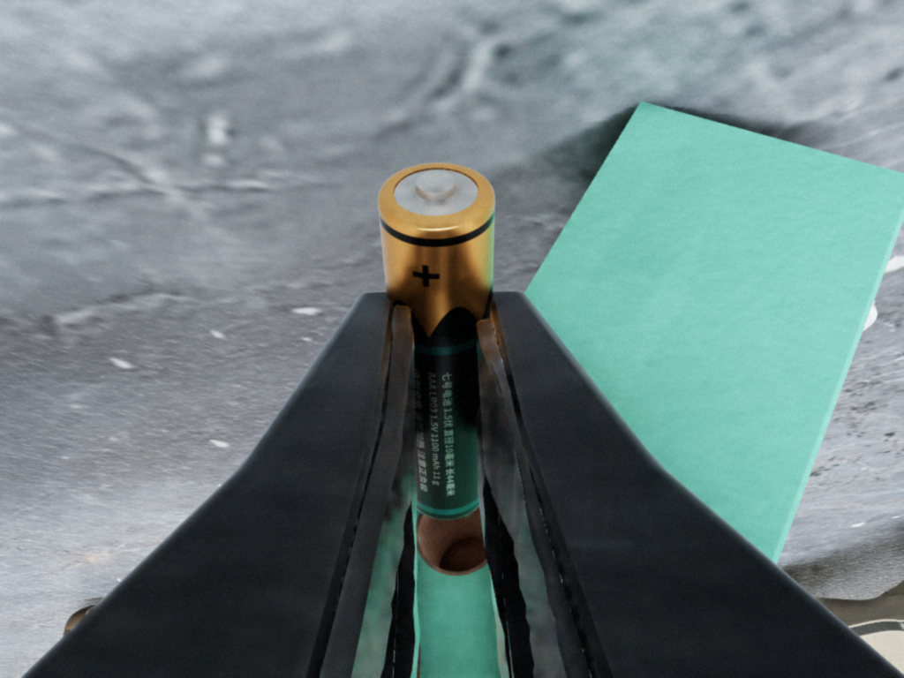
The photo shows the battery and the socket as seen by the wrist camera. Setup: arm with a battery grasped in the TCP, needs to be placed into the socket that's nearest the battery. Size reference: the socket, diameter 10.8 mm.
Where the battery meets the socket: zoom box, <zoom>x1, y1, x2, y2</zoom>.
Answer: <zoom>210, 190, 610, 590</zoom>
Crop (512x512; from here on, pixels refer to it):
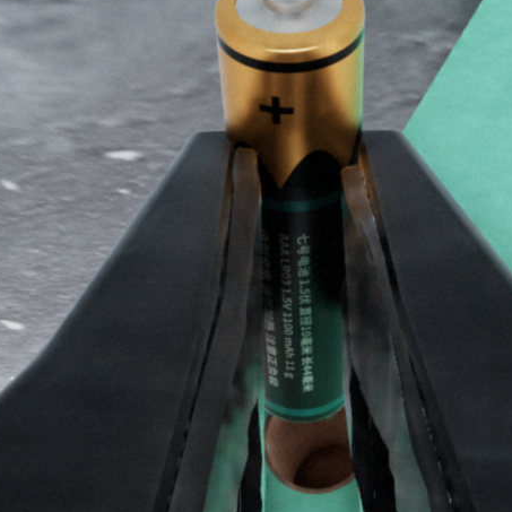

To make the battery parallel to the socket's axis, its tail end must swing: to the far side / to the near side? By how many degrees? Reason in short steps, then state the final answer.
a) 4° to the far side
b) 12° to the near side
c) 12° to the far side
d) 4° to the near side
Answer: Leading end at [303, 382]
30 mm back along its center line: [294, 151]
If it were straight, that would be at [248, 233]
The difference has a component of 68.1 px to the far side
At about 11.3 px/mm, that's 68.1 / 11.3 = 6.0 mm
Its tail end leans asin(6.0 / 30) = 12° that way, so its leading end points to the near side
=> b

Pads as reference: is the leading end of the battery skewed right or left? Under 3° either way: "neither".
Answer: neither

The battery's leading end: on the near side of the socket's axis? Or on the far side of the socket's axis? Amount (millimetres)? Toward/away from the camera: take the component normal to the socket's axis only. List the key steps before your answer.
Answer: Leading end at [303, 382], socket at [316, 437]
Gap along the axis ≈ 11.1 mm
Pushed straight in, it lands at [316, 419]
Its miss has a component of 16.7 px to the far side
Scale that way ≈ 9.09 px/mm
Offset = 16.7 / 9.09 = 1.8 mm
=> 1.8 mm to the far side

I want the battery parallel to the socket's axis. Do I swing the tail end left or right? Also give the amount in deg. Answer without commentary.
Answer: 11° left

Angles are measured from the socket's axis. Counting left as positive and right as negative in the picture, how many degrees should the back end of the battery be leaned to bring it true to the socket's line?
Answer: 11°
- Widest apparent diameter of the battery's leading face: 105 px
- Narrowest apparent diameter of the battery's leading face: 86 px
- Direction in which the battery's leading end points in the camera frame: [0.02, 0.72, 0.69]
